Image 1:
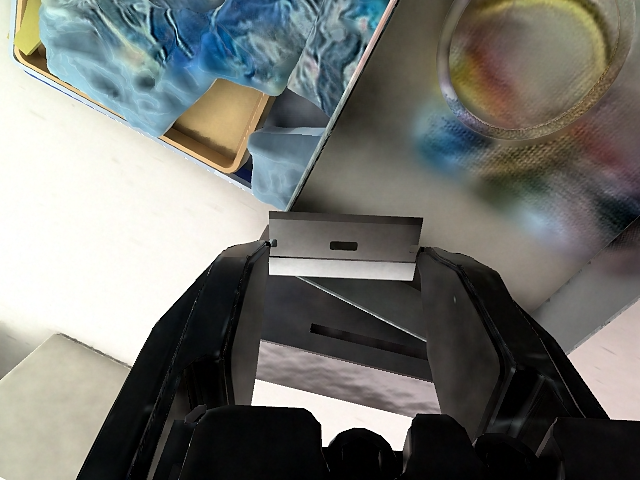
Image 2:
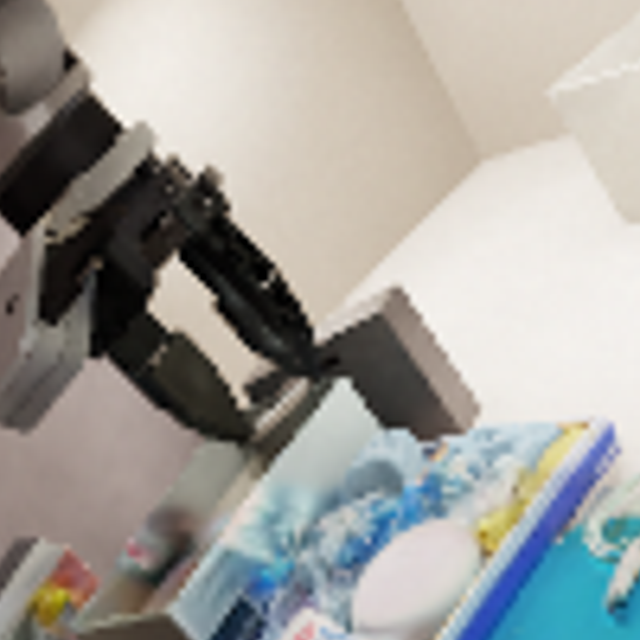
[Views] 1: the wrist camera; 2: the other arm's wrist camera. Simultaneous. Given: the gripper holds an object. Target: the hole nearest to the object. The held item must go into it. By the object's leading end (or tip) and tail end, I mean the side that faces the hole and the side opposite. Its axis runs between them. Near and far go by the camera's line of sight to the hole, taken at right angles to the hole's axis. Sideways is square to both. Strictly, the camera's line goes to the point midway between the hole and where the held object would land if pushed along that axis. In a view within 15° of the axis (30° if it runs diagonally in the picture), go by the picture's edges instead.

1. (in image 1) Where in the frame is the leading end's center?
[340, 277]
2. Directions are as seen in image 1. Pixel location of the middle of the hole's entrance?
[374, 342]
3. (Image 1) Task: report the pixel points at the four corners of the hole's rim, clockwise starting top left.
[311, 323], [438, 353], [439, 363], [309, 332]
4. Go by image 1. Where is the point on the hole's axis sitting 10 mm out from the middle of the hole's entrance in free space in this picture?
[382, 320]
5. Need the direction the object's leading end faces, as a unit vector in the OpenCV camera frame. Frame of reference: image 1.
[-0.05, 0.86, 0.51]
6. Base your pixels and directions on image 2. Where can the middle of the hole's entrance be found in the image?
[303, 377]
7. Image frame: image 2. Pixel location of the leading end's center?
[289, 394]
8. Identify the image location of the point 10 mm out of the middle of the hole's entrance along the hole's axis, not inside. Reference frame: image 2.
[292, 393]
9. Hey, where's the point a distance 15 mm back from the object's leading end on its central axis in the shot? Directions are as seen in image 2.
[276, 419]
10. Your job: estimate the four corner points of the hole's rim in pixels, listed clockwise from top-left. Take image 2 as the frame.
[267, 392], [336, 353], [341, 361], [273, 400]
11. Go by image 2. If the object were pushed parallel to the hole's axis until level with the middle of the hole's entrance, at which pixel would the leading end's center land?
[320, 349]
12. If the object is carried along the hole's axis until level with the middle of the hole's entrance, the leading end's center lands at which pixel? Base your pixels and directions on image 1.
[323, 347]
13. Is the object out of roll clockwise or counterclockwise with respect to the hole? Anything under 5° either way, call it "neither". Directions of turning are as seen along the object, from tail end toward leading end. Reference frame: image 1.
Counterclockwise
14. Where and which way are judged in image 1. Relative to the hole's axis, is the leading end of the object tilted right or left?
Right
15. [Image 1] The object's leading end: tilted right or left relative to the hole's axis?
Right
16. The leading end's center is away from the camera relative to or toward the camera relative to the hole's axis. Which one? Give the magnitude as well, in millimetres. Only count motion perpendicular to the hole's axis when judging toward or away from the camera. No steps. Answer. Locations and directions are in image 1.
Toward, 8.7 mm
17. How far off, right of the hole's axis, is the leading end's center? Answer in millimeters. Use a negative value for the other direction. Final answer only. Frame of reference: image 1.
-14.8
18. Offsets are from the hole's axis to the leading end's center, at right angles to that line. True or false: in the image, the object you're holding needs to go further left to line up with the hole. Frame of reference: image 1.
False
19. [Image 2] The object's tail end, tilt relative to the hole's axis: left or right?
Right
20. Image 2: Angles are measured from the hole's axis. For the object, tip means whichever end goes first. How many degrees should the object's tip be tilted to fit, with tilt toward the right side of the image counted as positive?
3°
